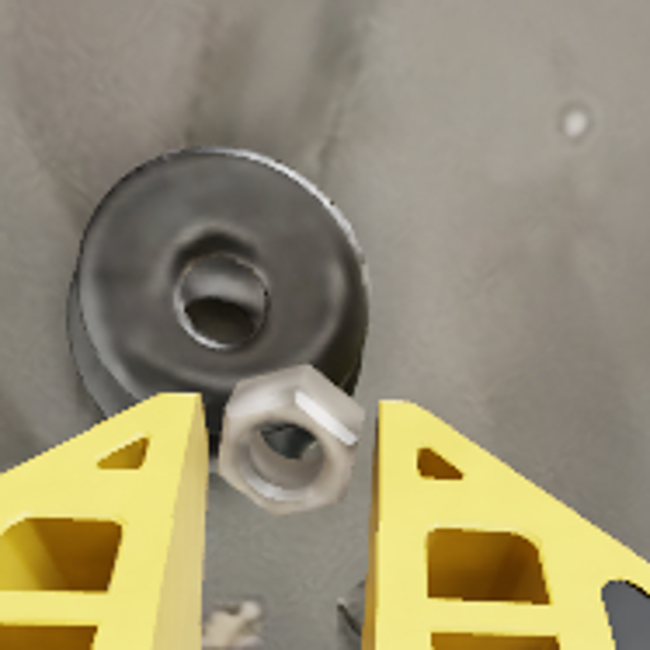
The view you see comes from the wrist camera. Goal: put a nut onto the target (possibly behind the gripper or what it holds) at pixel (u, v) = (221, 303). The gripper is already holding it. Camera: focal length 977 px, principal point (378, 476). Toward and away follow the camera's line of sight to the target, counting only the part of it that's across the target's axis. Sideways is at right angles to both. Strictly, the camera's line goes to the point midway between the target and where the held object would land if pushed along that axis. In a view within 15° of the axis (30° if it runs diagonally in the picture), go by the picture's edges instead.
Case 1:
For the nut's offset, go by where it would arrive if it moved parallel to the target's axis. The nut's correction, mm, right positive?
-16.4 mm
